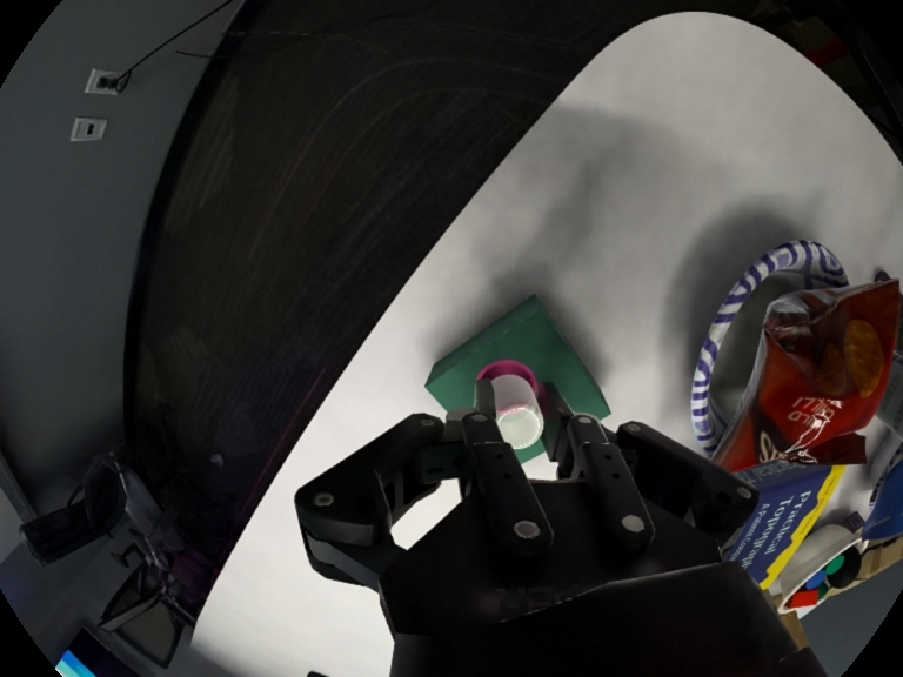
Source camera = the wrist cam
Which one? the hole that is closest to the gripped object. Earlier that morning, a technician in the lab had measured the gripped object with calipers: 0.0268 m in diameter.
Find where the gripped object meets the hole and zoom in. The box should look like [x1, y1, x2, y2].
[430, 330, 570, 470]
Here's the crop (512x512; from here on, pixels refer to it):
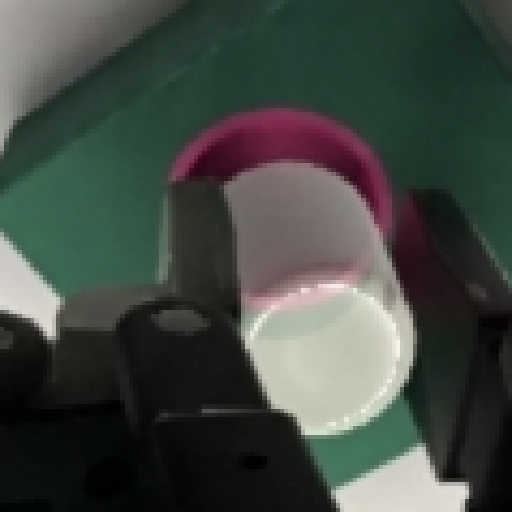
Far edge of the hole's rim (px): (277, 298)
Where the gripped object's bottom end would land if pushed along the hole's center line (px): (284, 238)
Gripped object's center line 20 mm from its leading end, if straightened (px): (283, 332)

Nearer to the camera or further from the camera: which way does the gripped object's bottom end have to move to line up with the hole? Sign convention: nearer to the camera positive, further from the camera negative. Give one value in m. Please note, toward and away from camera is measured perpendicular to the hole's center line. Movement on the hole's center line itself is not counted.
0.0042

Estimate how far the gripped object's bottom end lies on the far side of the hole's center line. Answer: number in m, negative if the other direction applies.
0.0042
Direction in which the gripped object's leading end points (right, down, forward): [0.02, -0.18, 0.98]
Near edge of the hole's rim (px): (277, 122)

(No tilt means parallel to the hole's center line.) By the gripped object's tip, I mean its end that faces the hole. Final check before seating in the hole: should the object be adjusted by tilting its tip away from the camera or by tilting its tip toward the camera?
It should be adjusted by tilting its tip 11° toward the camera.

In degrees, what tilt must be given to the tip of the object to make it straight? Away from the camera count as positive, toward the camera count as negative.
-11°
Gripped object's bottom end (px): (284, 252)

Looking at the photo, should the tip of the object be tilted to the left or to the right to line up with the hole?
To the right.

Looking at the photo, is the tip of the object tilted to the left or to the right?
To the left.

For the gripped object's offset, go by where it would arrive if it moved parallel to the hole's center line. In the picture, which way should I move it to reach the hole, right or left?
left

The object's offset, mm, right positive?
1.0 mm
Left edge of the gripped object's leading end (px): (189, 256)
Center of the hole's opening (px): (277, 213)
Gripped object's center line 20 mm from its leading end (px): (305, 305)
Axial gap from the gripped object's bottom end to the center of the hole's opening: 0.0038 m
